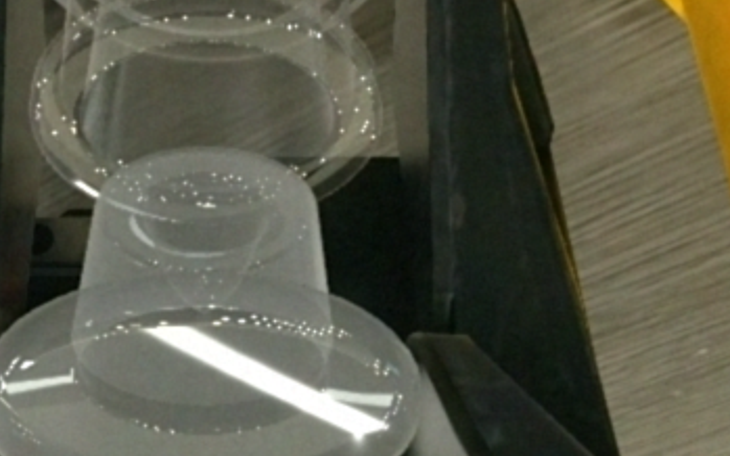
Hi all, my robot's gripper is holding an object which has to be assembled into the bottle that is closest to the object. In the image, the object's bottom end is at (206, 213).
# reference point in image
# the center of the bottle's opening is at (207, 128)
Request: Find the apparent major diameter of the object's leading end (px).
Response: 224 px

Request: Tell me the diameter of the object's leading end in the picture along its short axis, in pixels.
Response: 129 px

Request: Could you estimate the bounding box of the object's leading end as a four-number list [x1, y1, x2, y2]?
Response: [94, 145, 318, 274]

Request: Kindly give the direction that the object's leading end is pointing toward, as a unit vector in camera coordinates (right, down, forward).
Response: [-0.02, -0.74, 0.67]

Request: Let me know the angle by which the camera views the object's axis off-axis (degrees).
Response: 55°

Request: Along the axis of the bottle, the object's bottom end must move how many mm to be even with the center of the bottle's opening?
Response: 3.8 mm

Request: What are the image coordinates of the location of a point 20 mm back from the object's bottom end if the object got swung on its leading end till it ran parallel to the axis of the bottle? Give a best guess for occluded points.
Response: (203, 402)

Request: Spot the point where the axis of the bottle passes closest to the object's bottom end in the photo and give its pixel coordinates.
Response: (206, 161)

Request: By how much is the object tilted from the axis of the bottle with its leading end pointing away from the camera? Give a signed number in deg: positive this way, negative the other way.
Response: 0

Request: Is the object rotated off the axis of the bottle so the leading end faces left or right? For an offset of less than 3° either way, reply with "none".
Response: none

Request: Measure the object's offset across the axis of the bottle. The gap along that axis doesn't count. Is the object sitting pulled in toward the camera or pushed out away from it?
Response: Pushed out away from the camera, 8.4 mm.

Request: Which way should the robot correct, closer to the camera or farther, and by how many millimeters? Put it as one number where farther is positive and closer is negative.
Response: -8.4 mm
